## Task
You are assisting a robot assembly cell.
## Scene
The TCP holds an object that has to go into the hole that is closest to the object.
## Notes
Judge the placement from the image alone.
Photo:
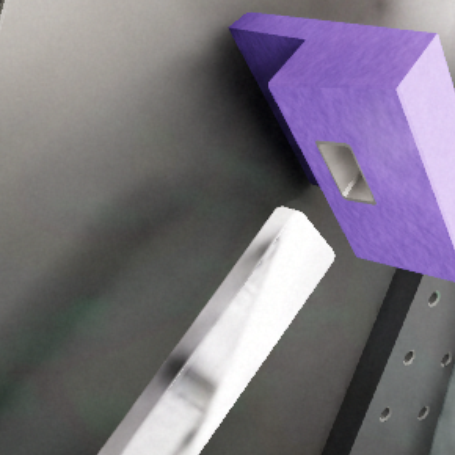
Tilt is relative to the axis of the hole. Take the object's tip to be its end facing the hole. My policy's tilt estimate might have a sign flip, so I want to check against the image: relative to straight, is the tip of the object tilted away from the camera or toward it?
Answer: The tip is tilted toward the camera.
